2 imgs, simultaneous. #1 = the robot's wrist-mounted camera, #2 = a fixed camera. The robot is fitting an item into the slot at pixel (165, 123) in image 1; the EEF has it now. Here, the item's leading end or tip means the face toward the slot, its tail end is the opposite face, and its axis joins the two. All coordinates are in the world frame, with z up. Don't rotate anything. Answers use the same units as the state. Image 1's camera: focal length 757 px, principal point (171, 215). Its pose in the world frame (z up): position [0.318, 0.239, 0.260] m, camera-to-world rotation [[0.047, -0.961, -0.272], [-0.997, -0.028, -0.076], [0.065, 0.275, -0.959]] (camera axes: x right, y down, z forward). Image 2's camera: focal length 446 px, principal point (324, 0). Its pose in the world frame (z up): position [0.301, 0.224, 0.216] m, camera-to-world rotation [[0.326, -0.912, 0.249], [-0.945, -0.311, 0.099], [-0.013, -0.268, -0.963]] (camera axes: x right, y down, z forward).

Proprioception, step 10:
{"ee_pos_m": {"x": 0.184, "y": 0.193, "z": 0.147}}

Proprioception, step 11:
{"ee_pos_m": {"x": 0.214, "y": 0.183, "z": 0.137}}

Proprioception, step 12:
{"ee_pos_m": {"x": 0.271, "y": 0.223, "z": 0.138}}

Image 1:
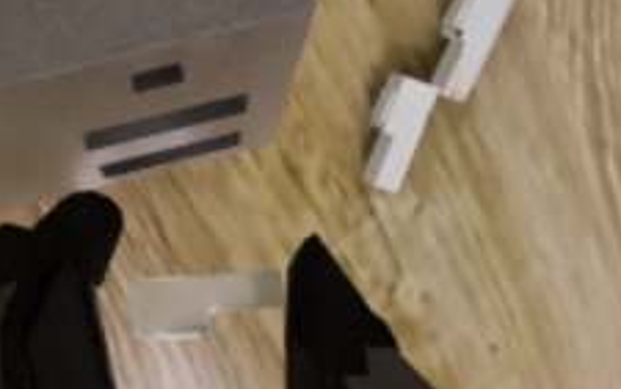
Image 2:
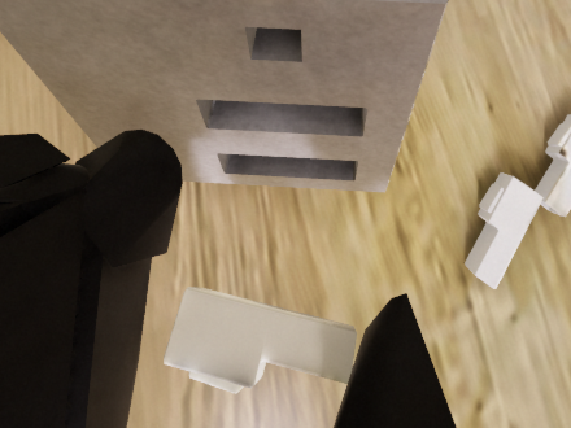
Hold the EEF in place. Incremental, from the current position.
{"x": 0.000, "y": 0.000, "z": 0.000}
